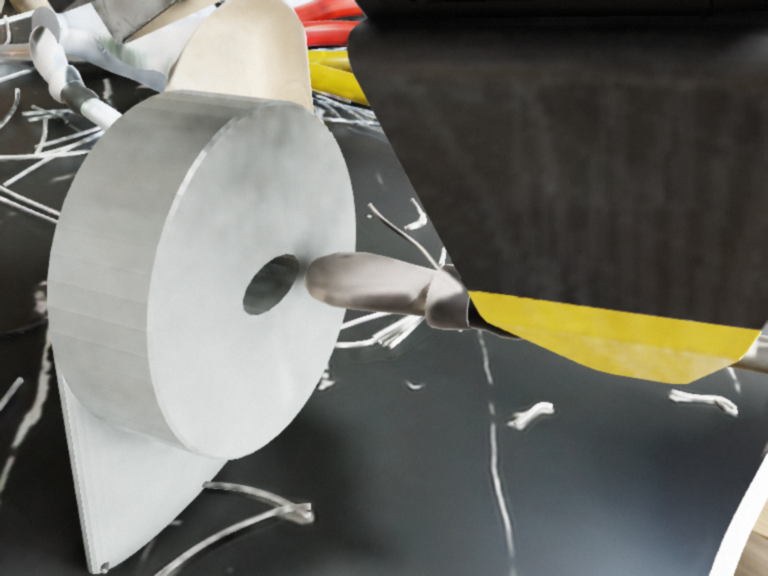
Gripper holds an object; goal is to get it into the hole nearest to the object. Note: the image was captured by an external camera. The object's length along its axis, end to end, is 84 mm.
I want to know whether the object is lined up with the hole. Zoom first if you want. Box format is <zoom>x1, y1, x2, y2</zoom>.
<zoom>150, 130, 550, 530</zoom>
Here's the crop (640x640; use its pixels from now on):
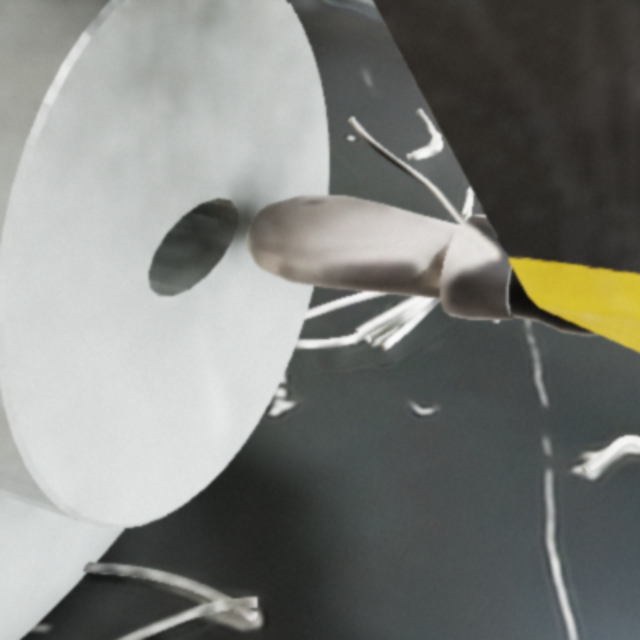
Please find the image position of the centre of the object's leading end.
x=255, y=226
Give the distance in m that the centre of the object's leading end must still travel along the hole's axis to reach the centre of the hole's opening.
0.002 m
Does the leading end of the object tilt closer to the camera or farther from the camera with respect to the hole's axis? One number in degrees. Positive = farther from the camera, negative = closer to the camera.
0
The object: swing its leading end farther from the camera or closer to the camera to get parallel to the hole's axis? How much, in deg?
0°
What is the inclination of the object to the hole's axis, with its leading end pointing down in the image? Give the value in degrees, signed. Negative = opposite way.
1
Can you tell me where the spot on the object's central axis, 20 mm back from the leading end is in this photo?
x=405, y=254
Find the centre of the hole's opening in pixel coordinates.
x=195, y=246
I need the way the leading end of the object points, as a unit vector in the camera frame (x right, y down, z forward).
[-0.90, -0.17, 0.41]
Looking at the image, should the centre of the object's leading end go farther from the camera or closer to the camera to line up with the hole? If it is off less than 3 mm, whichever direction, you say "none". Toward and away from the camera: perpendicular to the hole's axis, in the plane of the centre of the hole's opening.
Closer
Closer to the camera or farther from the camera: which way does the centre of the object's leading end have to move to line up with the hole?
Closer
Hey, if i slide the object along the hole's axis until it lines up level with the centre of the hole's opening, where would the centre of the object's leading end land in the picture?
x=238, y=223
